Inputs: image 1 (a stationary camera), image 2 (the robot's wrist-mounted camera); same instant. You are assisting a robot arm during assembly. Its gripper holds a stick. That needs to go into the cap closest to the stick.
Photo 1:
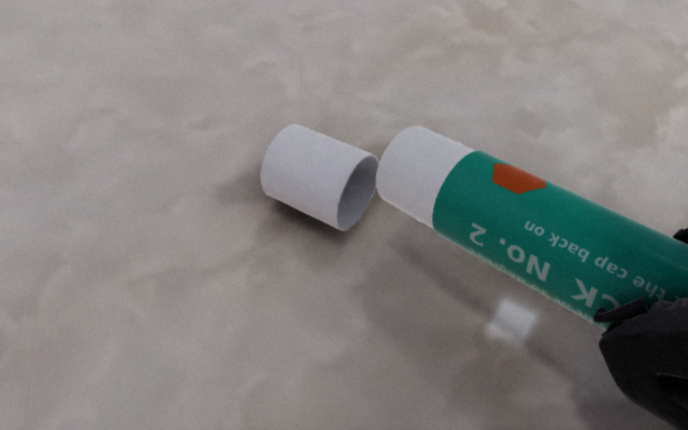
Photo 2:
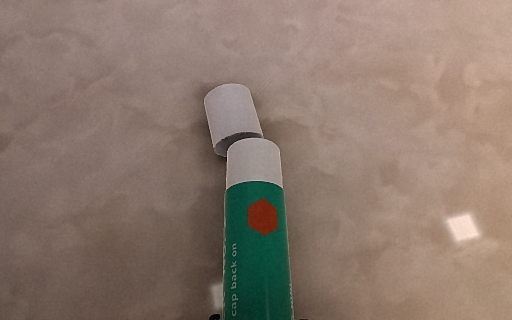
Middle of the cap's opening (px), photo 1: [358, 193]
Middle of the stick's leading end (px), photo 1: [403, 163]
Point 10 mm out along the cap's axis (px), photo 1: [395, 209]
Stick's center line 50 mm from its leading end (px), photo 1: [622, 276]
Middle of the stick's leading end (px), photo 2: [253, 152]
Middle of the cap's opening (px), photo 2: [239, 144]
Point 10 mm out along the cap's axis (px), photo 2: [245, 168]
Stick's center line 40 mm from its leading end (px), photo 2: [256, 271]
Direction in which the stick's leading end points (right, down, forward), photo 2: [-0.03, -0.86, 0.52]
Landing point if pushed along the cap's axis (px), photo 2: [246, 128]
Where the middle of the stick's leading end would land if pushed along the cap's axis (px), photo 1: [365, 148]
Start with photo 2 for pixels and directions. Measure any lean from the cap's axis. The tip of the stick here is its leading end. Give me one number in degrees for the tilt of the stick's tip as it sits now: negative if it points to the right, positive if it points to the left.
-12°
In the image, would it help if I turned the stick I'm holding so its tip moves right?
No
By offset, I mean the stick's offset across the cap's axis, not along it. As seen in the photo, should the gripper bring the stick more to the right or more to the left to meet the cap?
It should bring it more to the left.
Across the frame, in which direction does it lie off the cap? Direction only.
right
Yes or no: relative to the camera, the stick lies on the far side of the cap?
No
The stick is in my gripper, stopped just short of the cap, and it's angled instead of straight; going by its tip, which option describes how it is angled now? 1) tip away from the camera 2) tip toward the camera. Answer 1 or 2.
1
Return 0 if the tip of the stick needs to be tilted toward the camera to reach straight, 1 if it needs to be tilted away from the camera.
0
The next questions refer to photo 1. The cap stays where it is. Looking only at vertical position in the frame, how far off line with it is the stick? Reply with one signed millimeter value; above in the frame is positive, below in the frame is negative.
+10.0 mm
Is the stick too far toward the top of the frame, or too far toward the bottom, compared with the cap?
Too far toward the top
